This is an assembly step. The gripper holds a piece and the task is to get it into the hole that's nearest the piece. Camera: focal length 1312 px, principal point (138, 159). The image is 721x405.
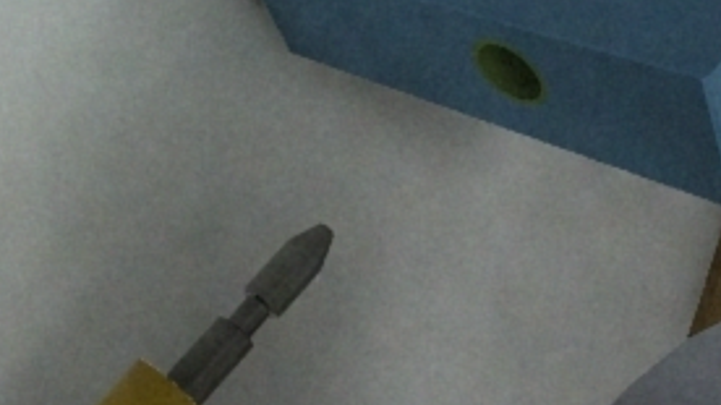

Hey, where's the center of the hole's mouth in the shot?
(509, 72)
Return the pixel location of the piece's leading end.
(327, 228)
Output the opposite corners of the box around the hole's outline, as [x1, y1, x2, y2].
[478, 44, 540, 100]
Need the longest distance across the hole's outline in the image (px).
76 px
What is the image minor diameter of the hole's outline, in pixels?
37 px
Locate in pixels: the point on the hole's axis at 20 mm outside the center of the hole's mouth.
(414, 174)
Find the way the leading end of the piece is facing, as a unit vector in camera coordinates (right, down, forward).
[0.67, -0.71, 0.21]
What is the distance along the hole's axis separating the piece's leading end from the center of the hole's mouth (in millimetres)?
31.5 mm
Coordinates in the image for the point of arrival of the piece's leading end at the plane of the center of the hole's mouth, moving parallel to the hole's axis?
(475, 70)
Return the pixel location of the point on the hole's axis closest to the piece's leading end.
(357, 236)
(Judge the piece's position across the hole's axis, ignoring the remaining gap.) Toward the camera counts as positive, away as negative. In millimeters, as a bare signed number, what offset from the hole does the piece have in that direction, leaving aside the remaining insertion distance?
-5.8
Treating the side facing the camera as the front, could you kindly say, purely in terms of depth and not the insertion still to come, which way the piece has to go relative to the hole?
Toward the front
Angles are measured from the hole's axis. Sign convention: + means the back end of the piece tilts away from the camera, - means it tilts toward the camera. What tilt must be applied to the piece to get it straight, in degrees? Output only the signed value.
-3
